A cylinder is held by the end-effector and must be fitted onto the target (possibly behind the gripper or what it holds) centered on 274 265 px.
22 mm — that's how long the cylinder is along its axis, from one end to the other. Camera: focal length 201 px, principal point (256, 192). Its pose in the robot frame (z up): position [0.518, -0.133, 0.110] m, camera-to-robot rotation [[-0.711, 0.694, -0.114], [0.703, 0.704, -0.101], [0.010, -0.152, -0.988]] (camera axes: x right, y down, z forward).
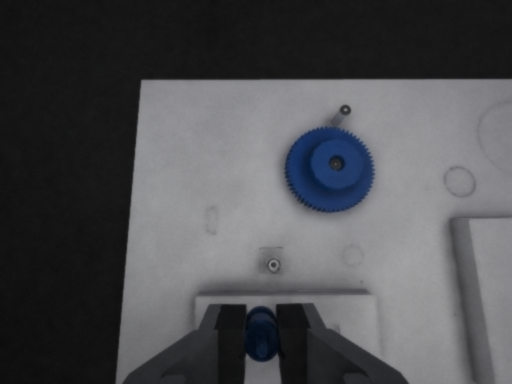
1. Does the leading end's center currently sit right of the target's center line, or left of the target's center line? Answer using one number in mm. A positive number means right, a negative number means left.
-13

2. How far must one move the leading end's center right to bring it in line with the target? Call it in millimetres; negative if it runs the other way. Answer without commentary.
13

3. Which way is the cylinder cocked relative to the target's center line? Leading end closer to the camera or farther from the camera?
Farther

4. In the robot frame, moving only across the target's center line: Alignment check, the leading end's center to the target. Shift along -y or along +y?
-y

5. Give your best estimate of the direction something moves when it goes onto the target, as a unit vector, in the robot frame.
[0.00, 0.00, -1.00]

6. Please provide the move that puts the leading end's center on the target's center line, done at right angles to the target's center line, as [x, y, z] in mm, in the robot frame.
[-18.6, -5.4, 0.0]

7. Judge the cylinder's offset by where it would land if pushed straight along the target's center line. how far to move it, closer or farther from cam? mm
closer, 14 mm
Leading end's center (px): (260, 324)
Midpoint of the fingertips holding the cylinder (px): (261, 319)
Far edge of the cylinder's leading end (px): (264, 343)
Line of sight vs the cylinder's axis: 19°
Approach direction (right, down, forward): [-0.01, 0.15, 0.99]

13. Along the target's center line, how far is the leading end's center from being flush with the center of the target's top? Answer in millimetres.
Can't tell exactly when looking along the axis: probably 27 to 41 mm. A side view would help.
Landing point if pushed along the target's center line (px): (258, 294)
